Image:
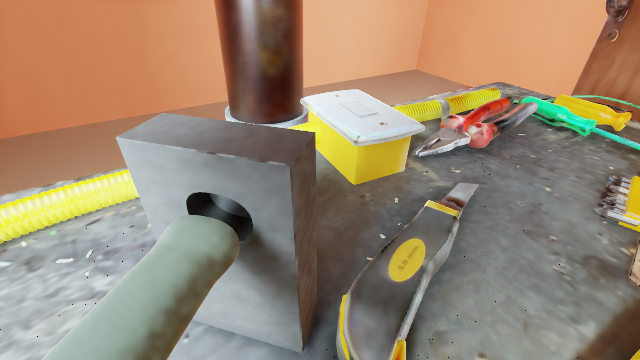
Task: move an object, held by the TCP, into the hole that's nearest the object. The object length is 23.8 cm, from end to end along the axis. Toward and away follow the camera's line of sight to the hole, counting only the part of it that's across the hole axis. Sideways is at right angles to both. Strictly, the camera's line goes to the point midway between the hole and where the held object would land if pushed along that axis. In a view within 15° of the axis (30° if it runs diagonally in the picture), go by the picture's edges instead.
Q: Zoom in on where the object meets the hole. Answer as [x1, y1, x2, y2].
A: [80, 140, 300, 360]
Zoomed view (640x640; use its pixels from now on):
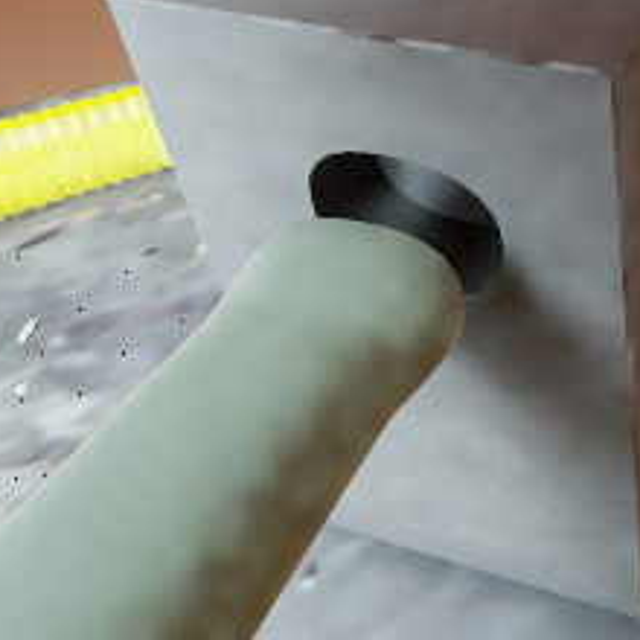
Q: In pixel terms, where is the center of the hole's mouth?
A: (405, 225)
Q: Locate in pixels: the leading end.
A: (375, 277)
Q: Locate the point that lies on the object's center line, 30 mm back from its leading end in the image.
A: (220, 469)
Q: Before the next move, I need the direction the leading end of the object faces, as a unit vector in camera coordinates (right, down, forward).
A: [0.20, -0.47, 0.86]
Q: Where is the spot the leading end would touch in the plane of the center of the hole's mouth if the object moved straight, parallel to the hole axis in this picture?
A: (413, 233)
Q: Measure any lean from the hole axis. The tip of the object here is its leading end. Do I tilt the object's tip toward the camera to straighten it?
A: Yes.
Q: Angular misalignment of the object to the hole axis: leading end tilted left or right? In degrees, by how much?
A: left, 1°
